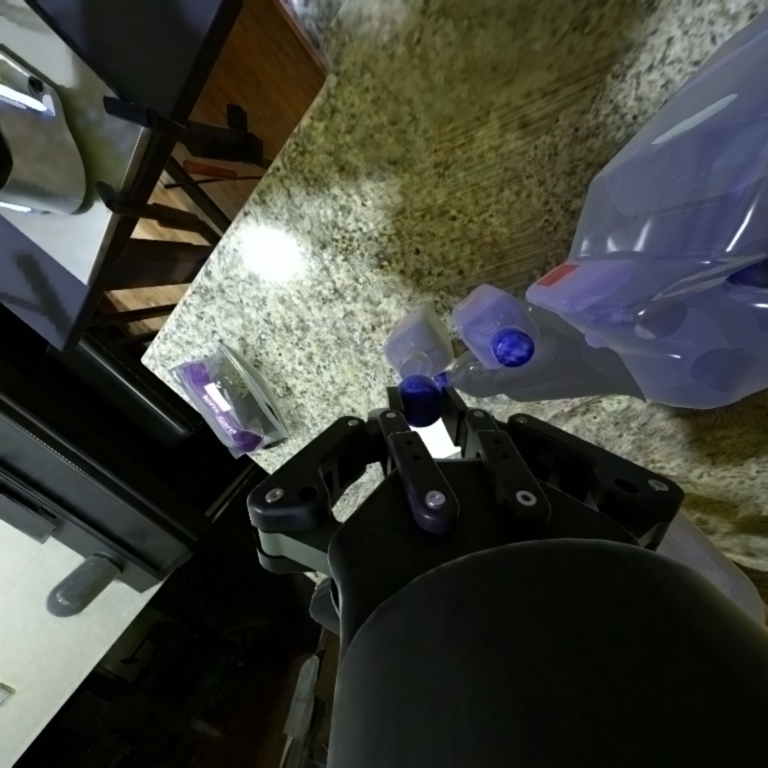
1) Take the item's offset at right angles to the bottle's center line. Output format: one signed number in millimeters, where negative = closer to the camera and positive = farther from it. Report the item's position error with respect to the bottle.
-7.8
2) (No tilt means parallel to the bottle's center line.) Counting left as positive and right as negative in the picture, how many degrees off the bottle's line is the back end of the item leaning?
-11°
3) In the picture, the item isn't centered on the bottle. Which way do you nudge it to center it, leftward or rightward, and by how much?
Leftward, 3.9 mm
